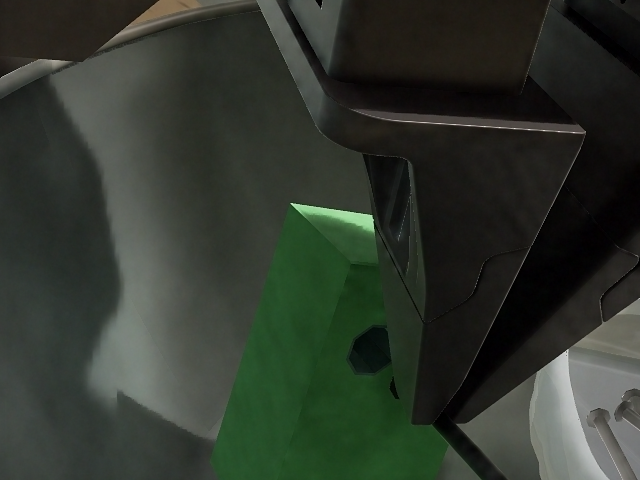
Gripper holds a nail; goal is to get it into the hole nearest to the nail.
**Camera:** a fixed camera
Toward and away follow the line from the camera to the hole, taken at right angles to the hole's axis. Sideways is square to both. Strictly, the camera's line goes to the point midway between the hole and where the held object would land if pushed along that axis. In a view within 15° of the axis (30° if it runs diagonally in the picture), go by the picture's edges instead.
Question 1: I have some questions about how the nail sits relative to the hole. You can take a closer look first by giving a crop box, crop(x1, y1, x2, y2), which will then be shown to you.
crop(320, 260, 540, 480)
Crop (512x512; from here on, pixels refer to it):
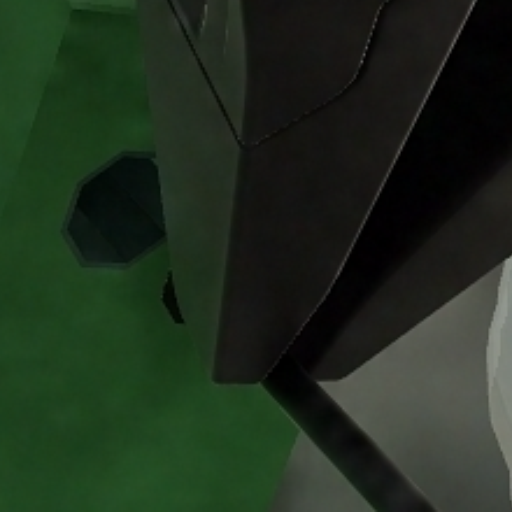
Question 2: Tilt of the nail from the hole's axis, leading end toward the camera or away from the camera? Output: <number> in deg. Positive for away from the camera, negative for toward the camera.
16
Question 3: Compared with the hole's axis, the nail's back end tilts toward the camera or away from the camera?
toward
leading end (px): [196, 286]
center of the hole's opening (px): [125, 210]
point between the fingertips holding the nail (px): [250, 352]
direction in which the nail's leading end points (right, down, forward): [-0.26, -0.22, 0.94]
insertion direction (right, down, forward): [-0.42, -0.41, 0.81]
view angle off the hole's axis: 43°
